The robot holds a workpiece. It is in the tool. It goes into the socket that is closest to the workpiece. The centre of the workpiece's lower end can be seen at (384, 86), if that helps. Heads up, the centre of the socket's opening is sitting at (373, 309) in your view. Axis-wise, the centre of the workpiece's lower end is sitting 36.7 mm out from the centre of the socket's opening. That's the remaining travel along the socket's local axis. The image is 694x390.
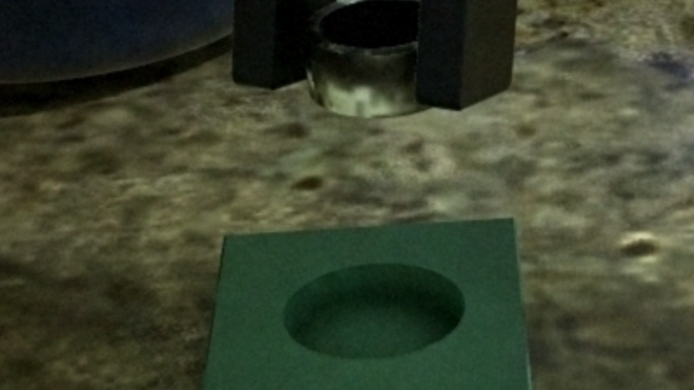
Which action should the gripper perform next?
Move the workpiece 4.8 mm left and 6.9 mm to the near side. Then guide it straight in.

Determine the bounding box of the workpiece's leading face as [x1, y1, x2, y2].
[308, 55, 460, 119]

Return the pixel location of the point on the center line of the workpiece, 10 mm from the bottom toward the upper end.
(380, 27)

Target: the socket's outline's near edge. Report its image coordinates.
(377, 358)

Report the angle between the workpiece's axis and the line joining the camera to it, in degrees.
65°

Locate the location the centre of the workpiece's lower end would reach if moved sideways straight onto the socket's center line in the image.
(355, 108)

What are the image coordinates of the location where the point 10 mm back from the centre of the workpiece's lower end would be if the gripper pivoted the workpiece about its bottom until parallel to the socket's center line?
(379, 28)

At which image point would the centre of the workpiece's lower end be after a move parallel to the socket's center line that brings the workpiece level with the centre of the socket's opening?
(400, 285)
